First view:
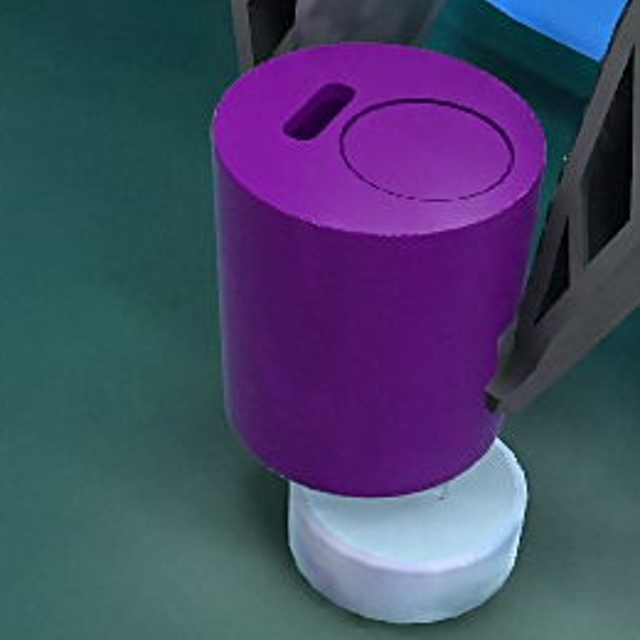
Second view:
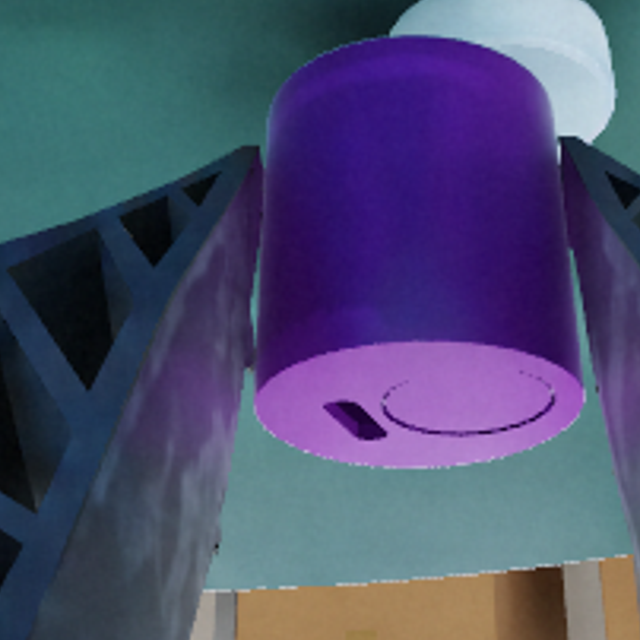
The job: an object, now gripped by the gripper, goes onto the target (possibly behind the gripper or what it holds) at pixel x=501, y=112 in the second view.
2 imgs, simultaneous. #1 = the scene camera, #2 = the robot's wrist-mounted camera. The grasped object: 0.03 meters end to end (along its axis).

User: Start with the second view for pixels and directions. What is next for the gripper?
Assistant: Move the object 9 mm right and 3 mm farther from the camera. Then push it straight on.
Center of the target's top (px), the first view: (410, 480)
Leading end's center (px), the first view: (365, 396)
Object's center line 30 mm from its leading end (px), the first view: (380, 131)
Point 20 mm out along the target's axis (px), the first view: (428, 318)
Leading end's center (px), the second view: (410, 123)
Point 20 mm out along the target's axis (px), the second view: (514, 286)
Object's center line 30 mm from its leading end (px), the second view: (419, 411)
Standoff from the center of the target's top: 3 mm
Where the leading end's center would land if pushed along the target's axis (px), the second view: (410, 98)
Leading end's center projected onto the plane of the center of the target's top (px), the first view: (364, 419)
